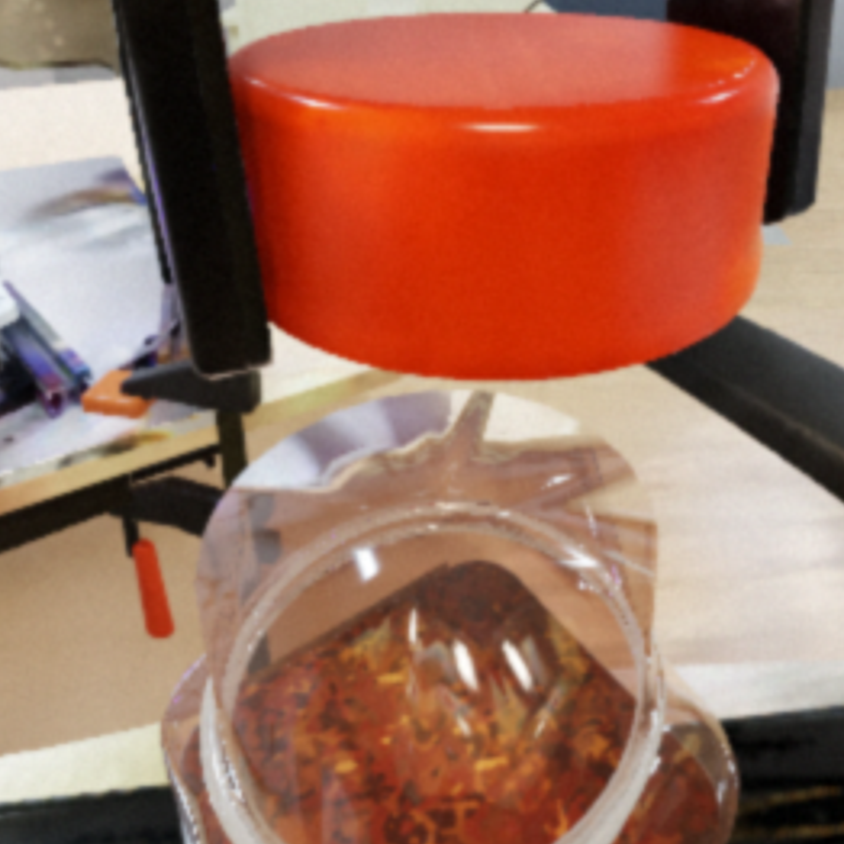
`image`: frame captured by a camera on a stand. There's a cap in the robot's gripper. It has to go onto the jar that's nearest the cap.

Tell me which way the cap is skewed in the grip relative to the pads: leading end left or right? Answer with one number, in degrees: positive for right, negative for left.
-3

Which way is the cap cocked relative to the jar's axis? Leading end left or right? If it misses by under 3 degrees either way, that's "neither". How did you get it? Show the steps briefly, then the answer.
Leading end at (501, 238)
20 mm back along its center line: (501, 62)
If it were straight, that would be at (500, 61)
The difference has a component of 1.1 px right
At about 9.6 px/mm, that's 1.1 / 9.6 = 0.1 mm
Its rear end leans asin(0.1 / 20) = 0° that way
Final answer: neither

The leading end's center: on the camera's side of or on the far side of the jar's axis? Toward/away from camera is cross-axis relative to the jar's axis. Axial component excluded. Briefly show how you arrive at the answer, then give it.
Leading end at (501, 238), jar at (433, 515)
Gap along the axis ≈ 30.1 mm
Pushed straight on, it lands at (502, 461)
Its miss has a component of 50.9 px away from the camera
Scale that way ≈ 5.89 px/mm
Offset = 50.9 / 5.89 = 8.6 mm
Final answer: Far side
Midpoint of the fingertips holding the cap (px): (515, 283)
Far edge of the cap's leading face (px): (490, 159)
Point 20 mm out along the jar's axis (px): (426, 361)
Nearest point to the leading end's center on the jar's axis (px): (423, 274)
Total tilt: 1 degree
